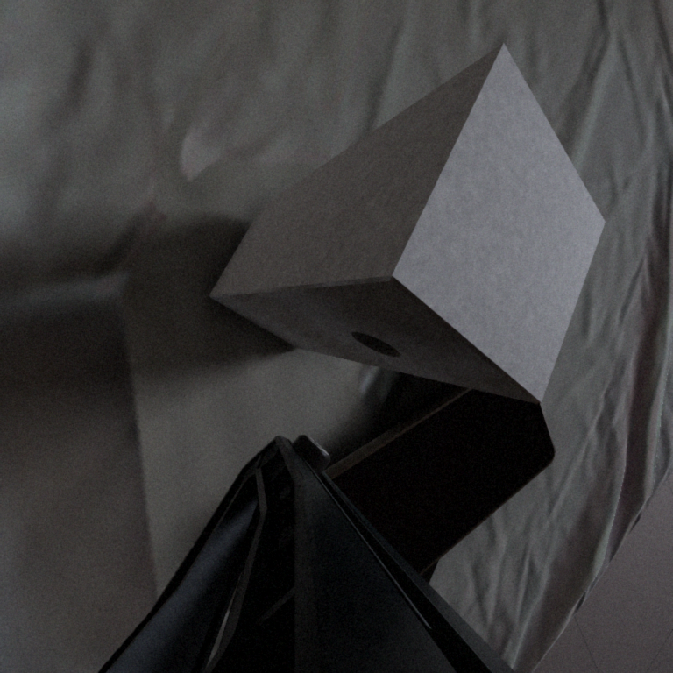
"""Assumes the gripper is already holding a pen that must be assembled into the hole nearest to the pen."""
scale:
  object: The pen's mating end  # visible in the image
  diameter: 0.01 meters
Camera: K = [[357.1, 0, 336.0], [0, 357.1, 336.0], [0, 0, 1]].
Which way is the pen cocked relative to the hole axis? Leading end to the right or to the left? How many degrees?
right, 14 degrees
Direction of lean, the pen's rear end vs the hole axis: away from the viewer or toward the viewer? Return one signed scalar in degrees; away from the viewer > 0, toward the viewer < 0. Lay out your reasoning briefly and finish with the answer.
If it were straight, the pen would be seen about 95° from end-on
It's seen about 94° from end-on
Its rear end leans 95 - 94 = 1° toward the viewer, so its leading end points away from the viewer
Answer: -1
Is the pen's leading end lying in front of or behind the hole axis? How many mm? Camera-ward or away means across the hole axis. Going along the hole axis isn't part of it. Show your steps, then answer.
Leading end at [317, 445], hole at [375, 344]
Gap along the axis ≈ 29.3 mm
Pushed straight in, it lands at [367, 339]
Its miss has a component of 1.7 px toward the viewer
Scale that way ≈ 0.85 px/mm
Offset = 1.7 / 0.85 = 2.0 mm
Answer: in front, 2.0 mm
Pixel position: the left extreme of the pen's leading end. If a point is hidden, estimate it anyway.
[302, 431]
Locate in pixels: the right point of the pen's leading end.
[333, 458]
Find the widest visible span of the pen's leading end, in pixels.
41 px
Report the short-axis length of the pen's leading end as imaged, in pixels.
3 px
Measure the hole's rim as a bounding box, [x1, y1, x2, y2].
[351, 331, 400, 357]
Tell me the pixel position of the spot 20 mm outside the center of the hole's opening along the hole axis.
[342, 414]
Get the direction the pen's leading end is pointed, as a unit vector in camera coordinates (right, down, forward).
[0.64, -0.74, 0.18]
